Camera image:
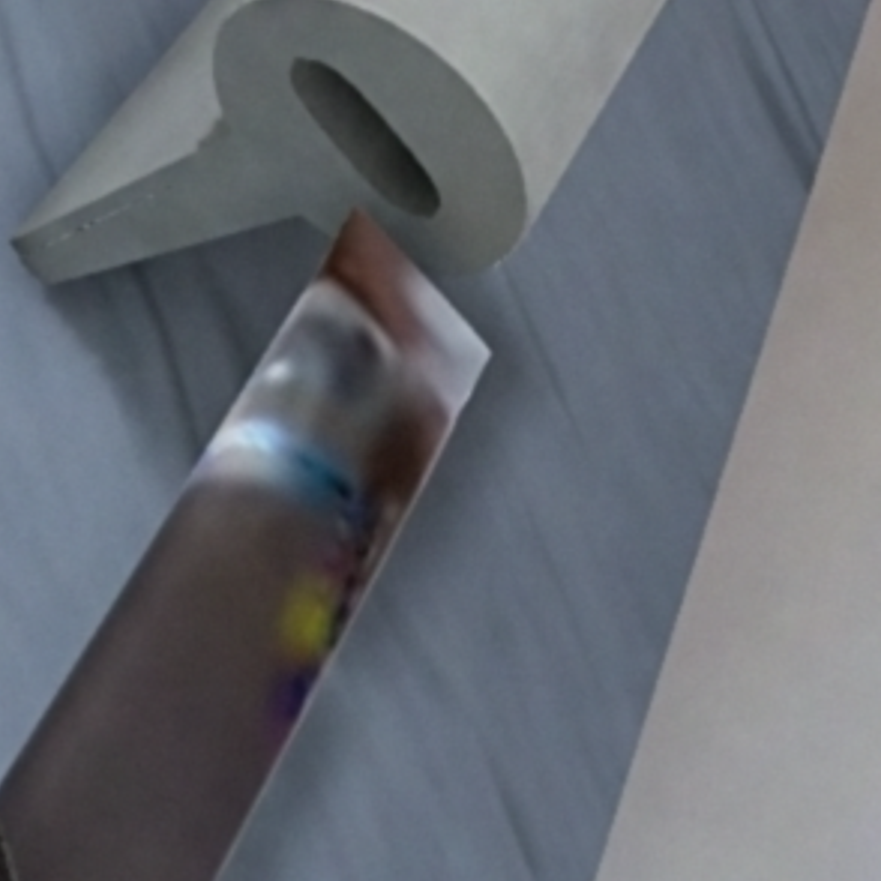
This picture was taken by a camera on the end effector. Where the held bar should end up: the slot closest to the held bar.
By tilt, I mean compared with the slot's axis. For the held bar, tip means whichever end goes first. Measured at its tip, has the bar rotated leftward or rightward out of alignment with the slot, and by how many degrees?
Leftward, 2°
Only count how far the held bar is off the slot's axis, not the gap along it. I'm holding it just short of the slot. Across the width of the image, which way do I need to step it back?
To the left.
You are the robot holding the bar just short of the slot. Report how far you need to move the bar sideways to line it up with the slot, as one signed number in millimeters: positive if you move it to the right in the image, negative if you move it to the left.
-13 mm
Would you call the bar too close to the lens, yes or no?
No
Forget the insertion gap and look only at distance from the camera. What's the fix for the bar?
Move it toward the camera.
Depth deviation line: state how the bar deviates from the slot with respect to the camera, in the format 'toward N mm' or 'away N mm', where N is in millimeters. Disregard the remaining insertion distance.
away 9 mm
